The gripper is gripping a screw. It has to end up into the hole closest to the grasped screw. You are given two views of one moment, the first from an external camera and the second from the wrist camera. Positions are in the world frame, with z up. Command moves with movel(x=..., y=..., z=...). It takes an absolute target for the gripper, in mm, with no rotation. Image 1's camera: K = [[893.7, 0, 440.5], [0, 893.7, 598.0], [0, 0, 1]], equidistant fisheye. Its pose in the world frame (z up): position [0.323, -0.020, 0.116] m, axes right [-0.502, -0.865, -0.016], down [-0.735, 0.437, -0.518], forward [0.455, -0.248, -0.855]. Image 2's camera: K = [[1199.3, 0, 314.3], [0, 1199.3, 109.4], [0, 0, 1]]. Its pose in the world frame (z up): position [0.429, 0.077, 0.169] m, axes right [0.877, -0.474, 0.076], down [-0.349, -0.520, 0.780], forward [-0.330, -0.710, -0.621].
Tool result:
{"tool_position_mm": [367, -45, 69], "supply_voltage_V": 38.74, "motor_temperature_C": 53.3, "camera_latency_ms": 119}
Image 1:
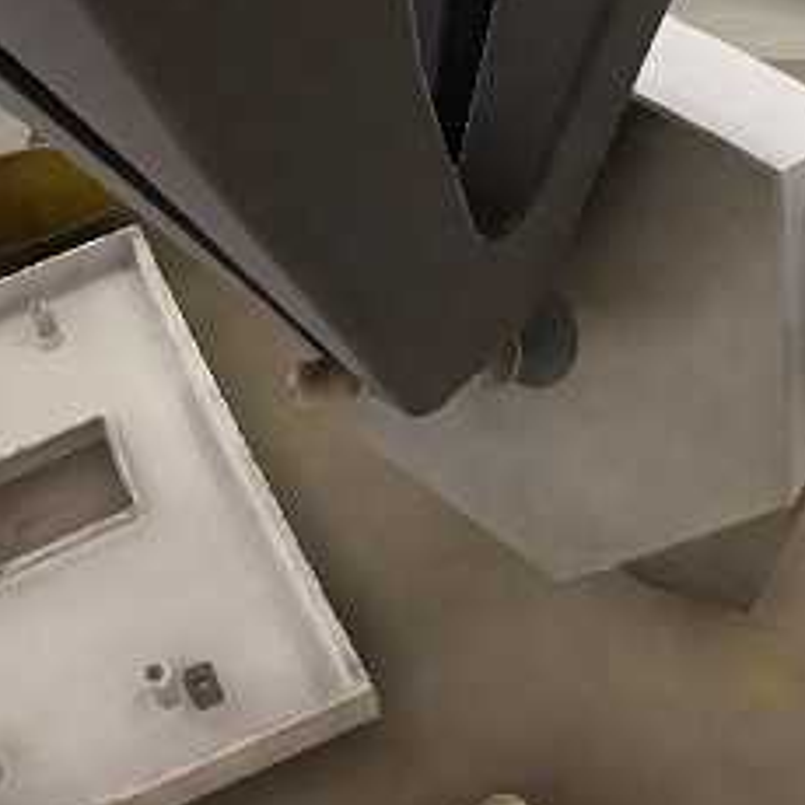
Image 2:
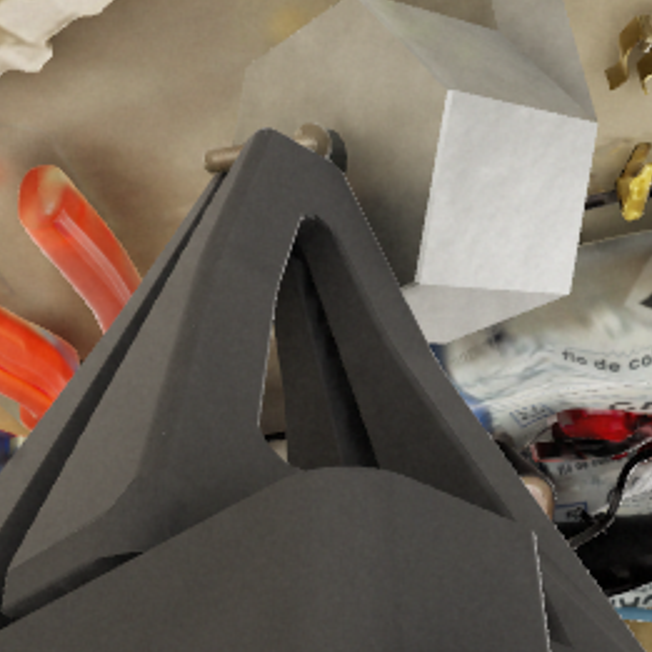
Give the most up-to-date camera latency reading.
119 ms
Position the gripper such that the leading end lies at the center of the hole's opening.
movel(x=366, y=-47, z=71)
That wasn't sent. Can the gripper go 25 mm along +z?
movel(x=367, y=-45, z=94)
